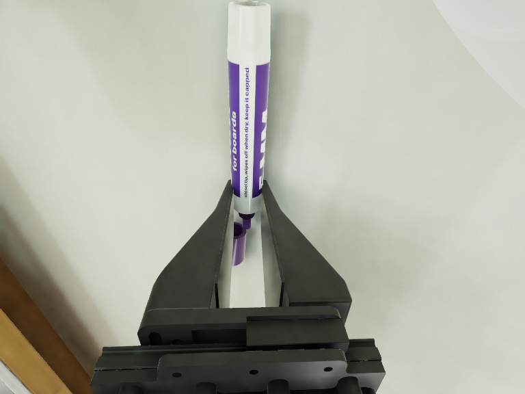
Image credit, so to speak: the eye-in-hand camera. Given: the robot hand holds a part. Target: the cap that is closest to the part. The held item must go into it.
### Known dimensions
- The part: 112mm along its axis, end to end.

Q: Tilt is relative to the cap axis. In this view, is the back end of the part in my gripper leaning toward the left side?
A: Yes
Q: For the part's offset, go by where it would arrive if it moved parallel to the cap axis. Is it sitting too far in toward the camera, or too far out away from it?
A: Too far in toward the camera
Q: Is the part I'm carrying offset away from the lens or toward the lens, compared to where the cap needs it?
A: It's offset toward the lens.
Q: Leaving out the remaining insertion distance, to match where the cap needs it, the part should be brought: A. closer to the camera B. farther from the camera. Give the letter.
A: B
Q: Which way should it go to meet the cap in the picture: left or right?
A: Left
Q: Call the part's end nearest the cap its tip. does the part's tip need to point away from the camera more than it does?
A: no
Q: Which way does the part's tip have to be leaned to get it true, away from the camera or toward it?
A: Toward
